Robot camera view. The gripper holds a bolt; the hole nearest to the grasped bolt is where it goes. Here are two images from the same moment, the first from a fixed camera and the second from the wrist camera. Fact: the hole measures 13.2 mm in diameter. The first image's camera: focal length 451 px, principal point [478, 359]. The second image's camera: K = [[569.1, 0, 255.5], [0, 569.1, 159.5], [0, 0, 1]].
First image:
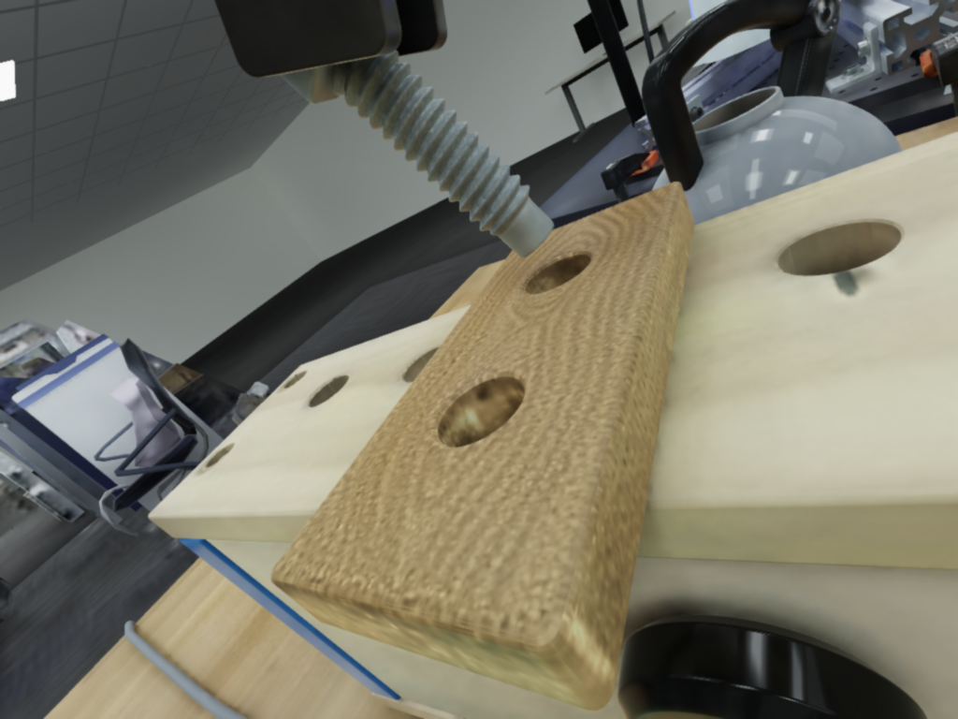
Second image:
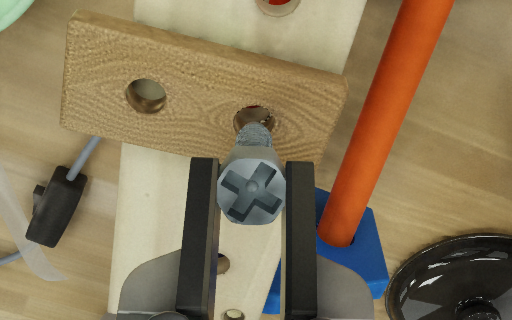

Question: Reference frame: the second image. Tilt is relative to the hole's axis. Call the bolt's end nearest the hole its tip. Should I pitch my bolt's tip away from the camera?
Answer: No.
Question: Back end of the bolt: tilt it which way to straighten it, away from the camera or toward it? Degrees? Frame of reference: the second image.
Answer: Away from the camera, 18°
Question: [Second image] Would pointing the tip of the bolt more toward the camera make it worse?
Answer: No
